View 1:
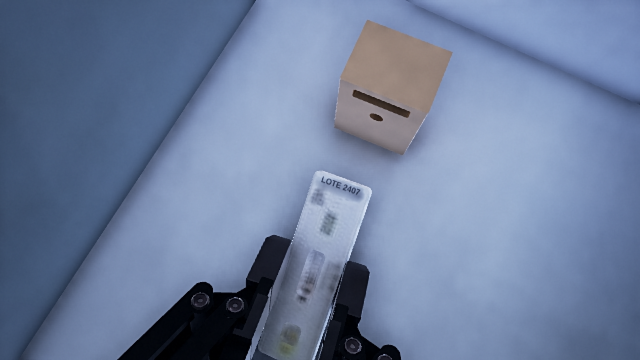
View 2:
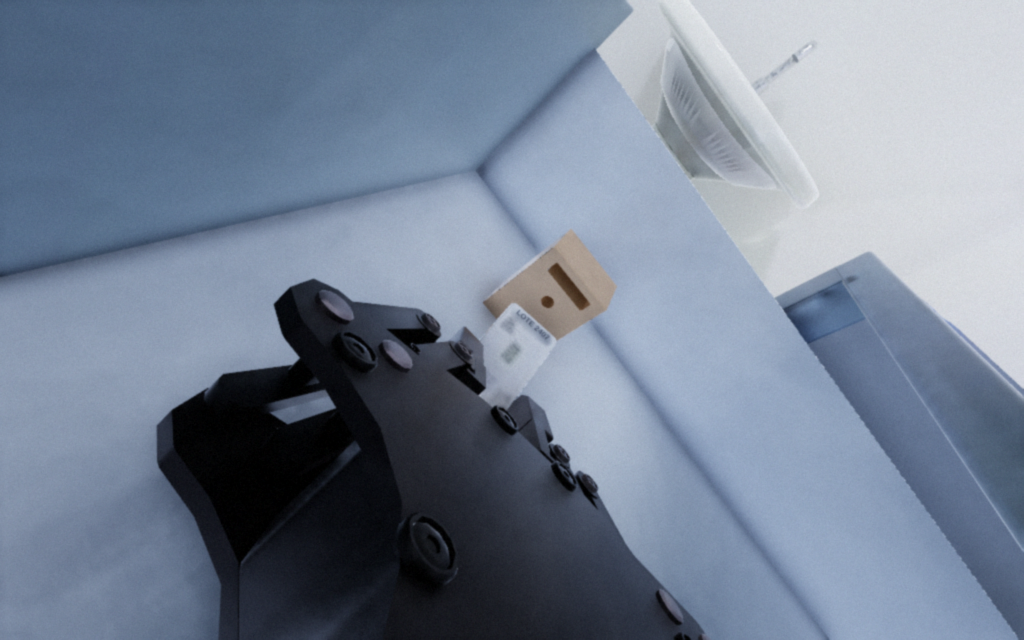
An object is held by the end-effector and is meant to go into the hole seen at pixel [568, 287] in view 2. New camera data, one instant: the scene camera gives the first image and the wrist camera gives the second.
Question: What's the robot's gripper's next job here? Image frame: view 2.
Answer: Tilt the object's tail end 13° right and 18° up in the image, pivoting on its leading end. Turn it 10° clockwise, as seen from its tail end. Shift the object 0.46 cm right and 0.24 cm up in the image. Then push it straight in.
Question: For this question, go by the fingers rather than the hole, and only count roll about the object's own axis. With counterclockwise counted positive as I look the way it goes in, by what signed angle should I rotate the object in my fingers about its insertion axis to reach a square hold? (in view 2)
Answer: -11°
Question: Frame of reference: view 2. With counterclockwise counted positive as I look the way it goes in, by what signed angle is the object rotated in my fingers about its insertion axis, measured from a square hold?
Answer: 11°
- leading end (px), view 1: (344, 178)
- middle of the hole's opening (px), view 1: (380, 103)
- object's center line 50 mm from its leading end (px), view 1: (298, 314)
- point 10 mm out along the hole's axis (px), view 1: (370, 128)
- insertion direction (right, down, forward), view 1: [0.40, -0.88, 0.26]
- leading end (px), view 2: (533, 323)
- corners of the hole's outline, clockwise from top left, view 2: (546, 269), (557, 262), (591, 304), (580, 311)
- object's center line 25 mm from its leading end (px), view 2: (491, 375)
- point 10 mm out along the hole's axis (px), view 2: (561, 297)
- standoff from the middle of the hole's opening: 2.81 cm
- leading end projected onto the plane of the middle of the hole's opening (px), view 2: (556, 291)
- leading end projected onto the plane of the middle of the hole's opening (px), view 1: (375, 108)
